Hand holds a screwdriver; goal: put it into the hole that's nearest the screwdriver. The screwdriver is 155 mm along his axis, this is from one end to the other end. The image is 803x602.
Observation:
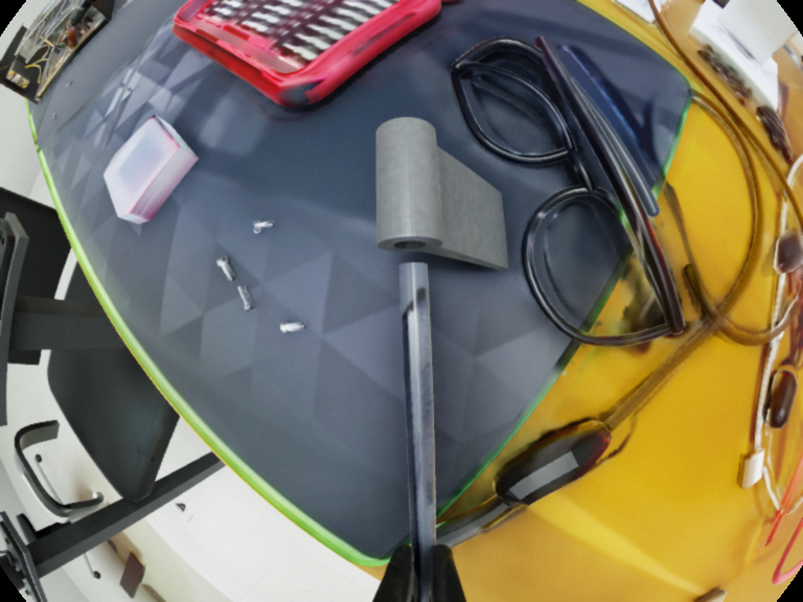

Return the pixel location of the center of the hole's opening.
(410, 245)

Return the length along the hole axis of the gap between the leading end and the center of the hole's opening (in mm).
3.6

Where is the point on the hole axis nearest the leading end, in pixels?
(410, 259)

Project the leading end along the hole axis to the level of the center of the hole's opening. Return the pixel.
(412, 251)

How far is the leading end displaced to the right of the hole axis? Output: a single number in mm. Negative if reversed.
0.6

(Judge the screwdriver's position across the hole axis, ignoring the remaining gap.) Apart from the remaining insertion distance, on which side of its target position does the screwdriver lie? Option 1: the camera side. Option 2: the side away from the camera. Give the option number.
2

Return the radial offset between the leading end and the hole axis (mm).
6.7
